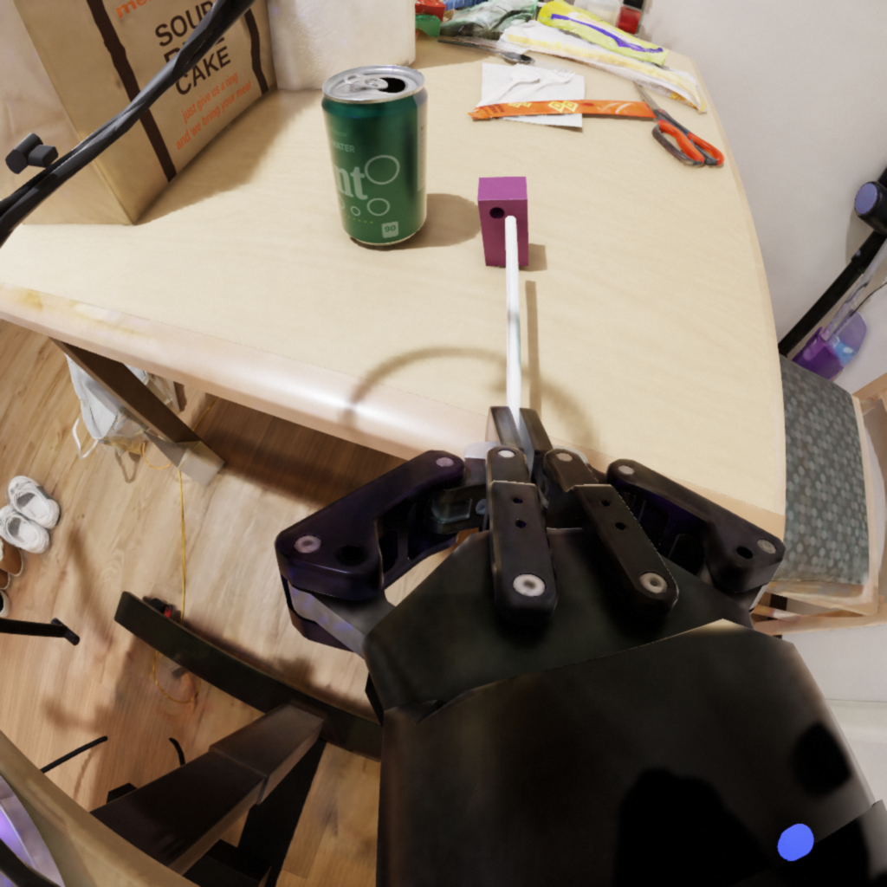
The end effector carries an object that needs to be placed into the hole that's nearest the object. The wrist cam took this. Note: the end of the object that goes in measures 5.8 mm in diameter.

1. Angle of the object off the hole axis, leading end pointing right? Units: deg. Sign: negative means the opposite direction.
-1

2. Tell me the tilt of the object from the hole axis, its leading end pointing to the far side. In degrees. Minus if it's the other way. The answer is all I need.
0

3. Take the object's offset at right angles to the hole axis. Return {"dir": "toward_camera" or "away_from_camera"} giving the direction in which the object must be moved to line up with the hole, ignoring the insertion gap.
{"dir": "away_from_camera"}

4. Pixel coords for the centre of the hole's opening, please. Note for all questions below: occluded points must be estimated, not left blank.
(497, 213)

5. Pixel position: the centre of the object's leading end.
(510, 220)

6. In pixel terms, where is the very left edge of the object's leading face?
(505, 219)

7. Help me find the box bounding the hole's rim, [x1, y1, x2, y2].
[489, 207, 504, 218]

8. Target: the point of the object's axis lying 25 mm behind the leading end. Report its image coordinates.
(511, 251)

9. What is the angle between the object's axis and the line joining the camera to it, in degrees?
39

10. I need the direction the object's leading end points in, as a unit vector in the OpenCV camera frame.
[0.07, -0.92, 0.38]

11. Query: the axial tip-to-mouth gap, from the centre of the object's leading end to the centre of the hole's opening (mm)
10.8

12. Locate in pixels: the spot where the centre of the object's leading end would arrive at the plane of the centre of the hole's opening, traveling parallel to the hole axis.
(510, 208)
